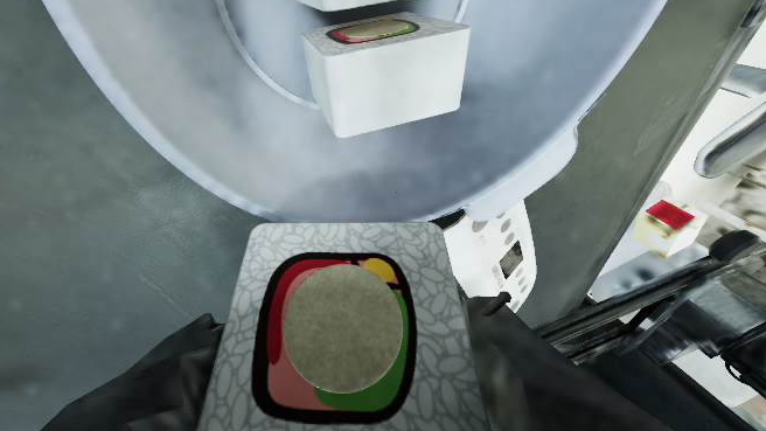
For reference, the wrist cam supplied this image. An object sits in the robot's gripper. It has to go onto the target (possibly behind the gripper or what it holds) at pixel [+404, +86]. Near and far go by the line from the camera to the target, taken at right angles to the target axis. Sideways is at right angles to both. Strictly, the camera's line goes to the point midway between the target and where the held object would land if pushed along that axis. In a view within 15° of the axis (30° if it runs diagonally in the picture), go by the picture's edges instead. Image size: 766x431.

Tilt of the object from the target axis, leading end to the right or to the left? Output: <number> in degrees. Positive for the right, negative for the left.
21

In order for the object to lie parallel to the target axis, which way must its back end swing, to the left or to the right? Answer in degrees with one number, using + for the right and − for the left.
21

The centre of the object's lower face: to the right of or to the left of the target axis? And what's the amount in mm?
23 mm left

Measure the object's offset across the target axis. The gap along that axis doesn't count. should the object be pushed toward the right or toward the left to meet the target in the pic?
toward the right
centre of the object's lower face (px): (345,166)
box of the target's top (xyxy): [329, 25, 473, 140]
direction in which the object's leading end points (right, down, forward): [0.03, -0.74, 0.67]
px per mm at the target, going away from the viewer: 3.4
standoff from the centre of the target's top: 11 mm
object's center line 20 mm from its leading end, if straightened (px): (375,223)
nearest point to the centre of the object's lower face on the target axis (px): (425,100)
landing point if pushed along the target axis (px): (334,145)
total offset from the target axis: 23 mm
